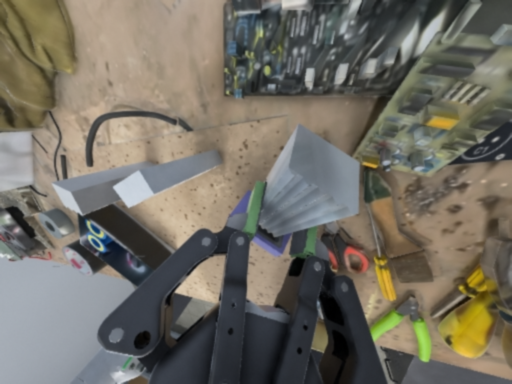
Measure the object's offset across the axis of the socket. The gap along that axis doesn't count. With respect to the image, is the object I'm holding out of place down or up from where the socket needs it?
up

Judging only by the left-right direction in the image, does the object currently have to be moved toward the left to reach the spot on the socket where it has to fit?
No

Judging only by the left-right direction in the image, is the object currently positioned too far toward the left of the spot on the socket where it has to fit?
Yes

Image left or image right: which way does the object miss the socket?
Image left

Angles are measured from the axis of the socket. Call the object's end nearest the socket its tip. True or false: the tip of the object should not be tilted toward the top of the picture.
True

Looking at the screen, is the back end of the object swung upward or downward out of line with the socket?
downward
